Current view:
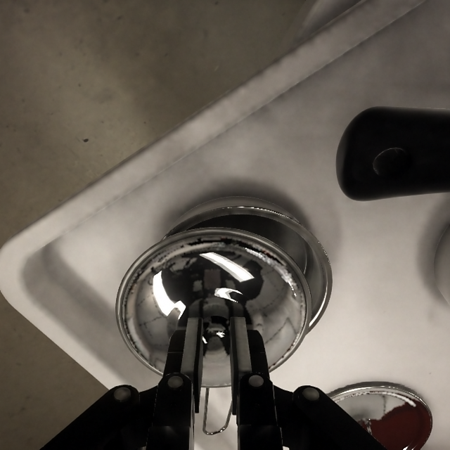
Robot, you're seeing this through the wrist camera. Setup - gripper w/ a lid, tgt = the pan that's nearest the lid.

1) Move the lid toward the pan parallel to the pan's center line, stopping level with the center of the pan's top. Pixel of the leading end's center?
[214, 294]

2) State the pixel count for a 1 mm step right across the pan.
1.9

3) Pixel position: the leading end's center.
[214, 313]

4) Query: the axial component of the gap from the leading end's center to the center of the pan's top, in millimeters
16 mm

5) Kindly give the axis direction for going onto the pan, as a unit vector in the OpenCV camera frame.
[-0.03, -0.47, 0.88]

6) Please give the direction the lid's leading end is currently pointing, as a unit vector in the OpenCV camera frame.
[-0.04, -0.44, 0.90]

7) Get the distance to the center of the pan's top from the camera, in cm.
22.8 cm

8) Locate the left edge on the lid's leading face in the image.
[117, 319]

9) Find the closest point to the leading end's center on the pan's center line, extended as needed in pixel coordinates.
[239, 311]

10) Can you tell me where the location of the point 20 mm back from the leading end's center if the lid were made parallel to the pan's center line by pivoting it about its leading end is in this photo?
[215, 342]

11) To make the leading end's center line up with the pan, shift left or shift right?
right

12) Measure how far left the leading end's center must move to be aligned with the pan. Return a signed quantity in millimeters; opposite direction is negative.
-12

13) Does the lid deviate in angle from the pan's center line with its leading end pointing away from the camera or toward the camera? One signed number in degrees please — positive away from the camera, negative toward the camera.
+2

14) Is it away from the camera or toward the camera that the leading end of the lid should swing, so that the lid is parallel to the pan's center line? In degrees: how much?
toward, 2°
